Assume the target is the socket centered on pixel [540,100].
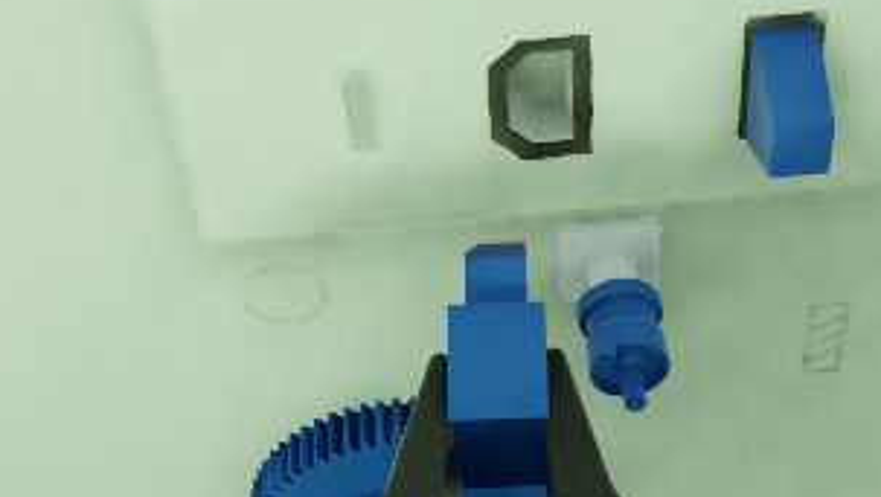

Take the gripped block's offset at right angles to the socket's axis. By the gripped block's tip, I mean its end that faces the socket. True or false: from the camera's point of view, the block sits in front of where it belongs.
True

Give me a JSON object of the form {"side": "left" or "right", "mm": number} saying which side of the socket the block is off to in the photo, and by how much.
{"side": "left", "mm": 9.6}

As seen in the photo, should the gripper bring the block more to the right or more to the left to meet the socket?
It should bring it more to the right.

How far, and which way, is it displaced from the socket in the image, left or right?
9.6 mm left

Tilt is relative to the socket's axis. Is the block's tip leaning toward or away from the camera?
It's leaning toward the camera.

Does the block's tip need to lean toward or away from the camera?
It needs to lean away from the camera.

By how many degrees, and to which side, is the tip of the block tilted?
4° to the right

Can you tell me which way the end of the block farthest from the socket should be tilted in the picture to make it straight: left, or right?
Right

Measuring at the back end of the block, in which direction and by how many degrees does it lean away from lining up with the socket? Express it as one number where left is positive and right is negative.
+4°
